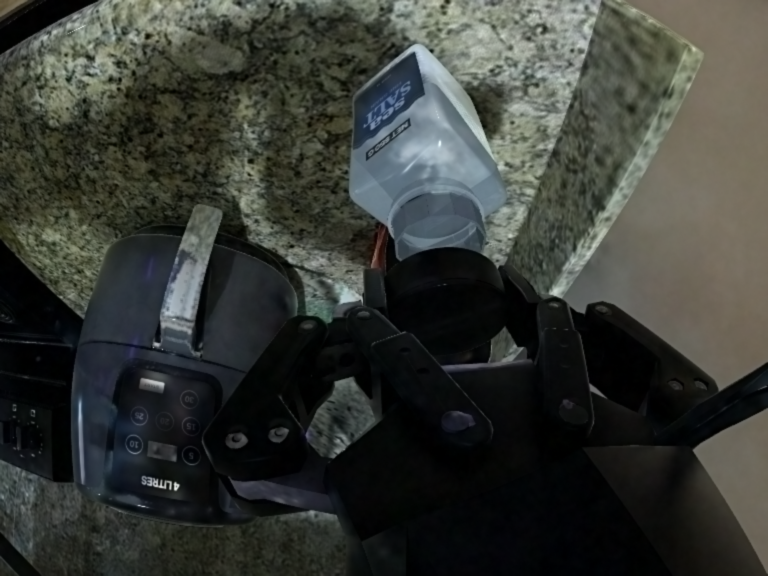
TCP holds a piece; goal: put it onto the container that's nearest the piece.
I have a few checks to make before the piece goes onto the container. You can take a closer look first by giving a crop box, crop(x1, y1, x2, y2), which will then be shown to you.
crop(310, 100, 550, 340)
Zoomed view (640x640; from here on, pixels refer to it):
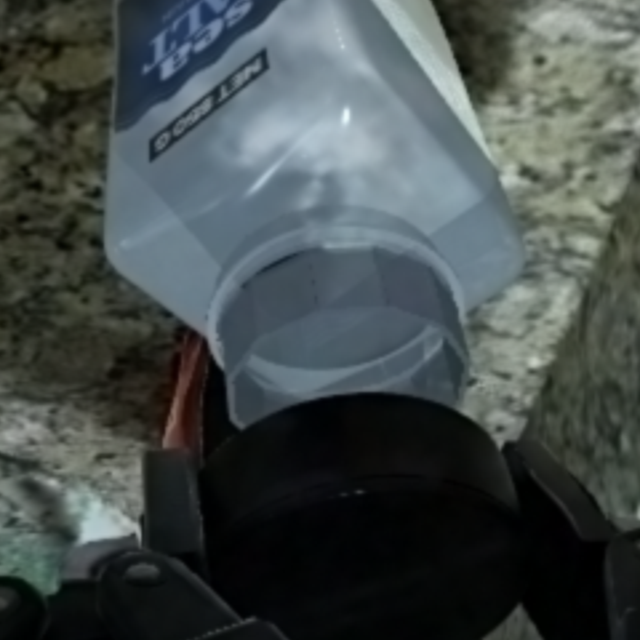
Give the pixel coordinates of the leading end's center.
[349, 506]
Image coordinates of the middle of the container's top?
[349, 391]
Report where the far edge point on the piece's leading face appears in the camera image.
[363, 593]
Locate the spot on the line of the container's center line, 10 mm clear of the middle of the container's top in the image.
[355, 432]
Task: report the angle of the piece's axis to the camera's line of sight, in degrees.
53 degrees
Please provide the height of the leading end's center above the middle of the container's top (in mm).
34 mm
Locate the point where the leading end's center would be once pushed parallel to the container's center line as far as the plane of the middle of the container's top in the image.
[327, 352]
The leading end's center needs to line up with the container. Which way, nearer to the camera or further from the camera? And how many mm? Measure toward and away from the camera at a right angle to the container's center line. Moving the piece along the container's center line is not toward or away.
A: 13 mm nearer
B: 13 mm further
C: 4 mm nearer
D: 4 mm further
B
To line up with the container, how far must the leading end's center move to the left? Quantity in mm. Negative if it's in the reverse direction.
-3
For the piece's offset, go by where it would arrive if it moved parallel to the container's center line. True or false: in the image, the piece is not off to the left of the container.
False
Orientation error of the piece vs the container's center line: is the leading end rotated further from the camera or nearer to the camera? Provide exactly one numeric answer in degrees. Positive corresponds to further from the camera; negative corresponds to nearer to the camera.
6
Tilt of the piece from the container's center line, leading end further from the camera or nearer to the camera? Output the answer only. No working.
Further
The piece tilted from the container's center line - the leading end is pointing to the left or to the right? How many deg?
Left, 1 degree
